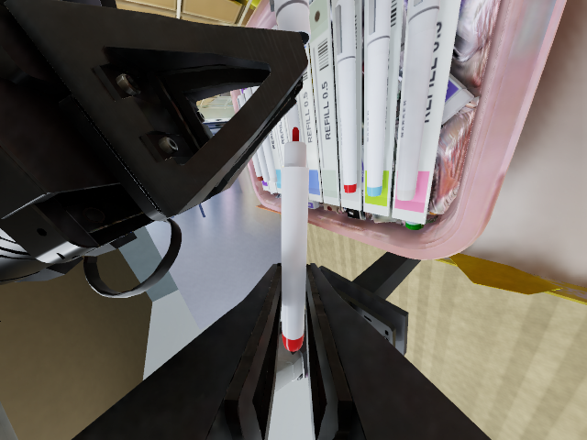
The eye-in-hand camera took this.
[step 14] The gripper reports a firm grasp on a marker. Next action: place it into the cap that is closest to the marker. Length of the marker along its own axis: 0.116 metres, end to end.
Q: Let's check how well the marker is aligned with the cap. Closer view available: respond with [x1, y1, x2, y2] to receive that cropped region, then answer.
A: [110, 0, 410, 300]
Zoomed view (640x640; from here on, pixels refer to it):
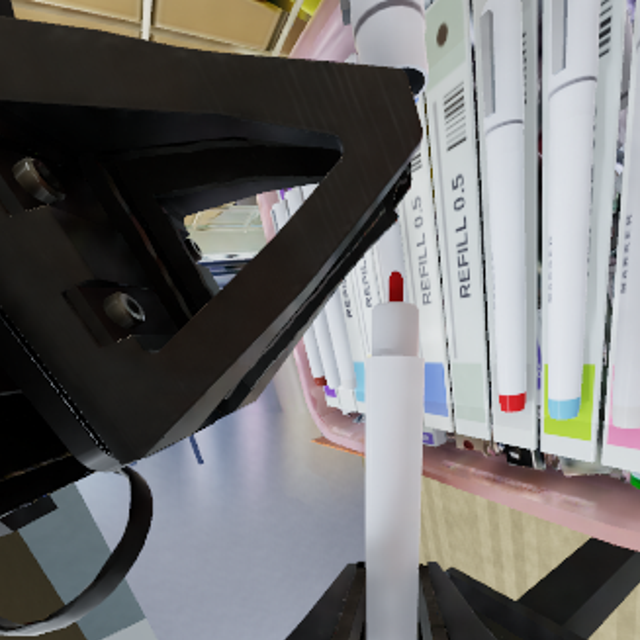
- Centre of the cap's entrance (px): (396, 88)
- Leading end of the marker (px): (396, 270)
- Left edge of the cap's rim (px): (368, 95)
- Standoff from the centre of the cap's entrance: 33.7 mm
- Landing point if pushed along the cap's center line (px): (364, 66)
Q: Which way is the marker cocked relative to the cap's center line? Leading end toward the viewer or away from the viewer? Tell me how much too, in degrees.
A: 9° away
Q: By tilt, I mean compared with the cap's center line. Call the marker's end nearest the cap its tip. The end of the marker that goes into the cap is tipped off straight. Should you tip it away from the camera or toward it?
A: toward
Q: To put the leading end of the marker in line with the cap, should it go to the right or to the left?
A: Right
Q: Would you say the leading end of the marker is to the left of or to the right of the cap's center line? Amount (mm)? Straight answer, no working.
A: 5.4 mm left
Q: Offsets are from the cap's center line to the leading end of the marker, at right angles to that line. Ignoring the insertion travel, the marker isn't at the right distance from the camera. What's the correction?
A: Move it farther from the camera.
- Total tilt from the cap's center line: 13°
